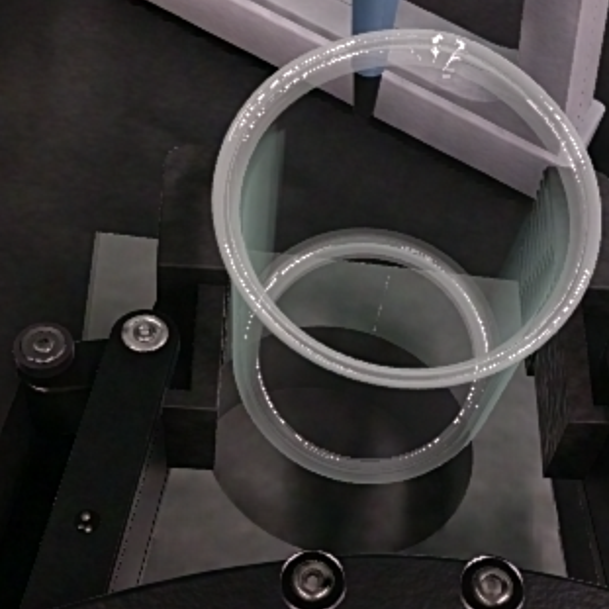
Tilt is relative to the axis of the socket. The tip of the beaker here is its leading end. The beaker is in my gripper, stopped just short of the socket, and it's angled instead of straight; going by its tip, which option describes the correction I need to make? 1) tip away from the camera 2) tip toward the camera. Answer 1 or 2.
2
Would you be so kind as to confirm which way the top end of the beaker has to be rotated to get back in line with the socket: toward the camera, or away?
Away
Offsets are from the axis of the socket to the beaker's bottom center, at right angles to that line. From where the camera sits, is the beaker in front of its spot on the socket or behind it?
behind
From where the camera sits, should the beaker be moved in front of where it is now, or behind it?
in front
